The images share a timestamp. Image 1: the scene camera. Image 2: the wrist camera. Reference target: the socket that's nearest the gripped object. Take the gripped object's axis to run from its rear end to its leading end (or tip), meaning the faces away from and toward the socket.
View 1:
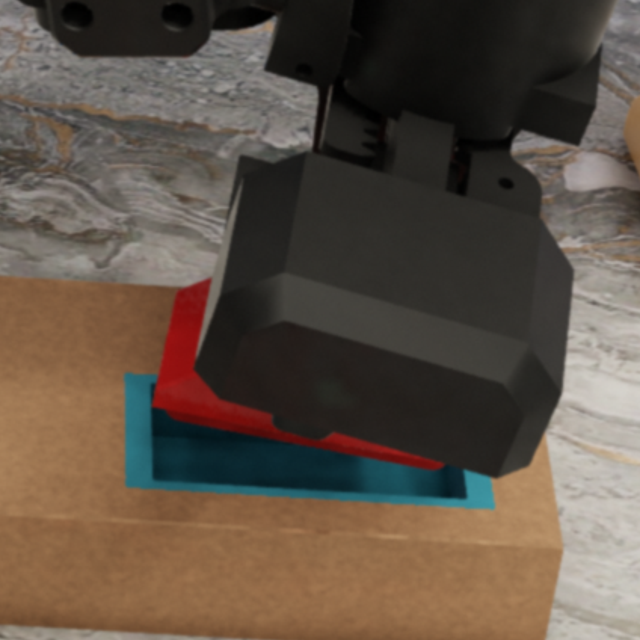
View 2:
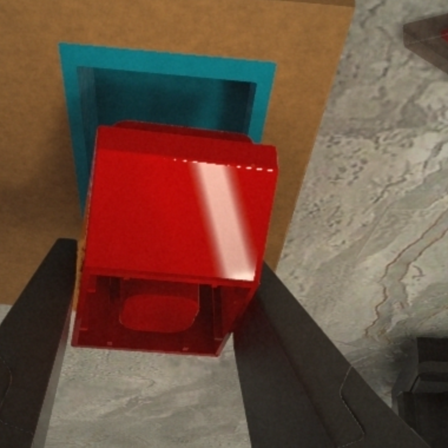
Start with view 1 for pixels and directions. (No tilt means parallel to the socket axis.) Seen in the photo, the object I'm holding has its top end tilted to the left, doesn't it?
No
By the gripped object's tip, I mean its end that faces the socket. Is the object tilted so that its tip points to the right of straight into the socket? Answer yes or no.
no
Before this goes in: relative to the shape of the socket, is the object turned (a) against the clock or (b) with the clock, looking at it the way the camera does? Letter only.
b
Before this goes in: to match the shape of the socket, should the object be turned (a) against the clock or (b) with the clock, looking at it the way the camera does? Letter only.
a
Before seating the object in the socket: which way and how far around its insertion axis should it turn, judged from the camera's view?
counterclockwise 9°
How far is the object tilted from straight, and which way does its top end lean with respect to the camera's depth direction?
6 degrees, top end toward the camera
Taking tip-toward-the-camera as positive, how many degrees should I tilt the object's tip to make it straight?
6 degrees
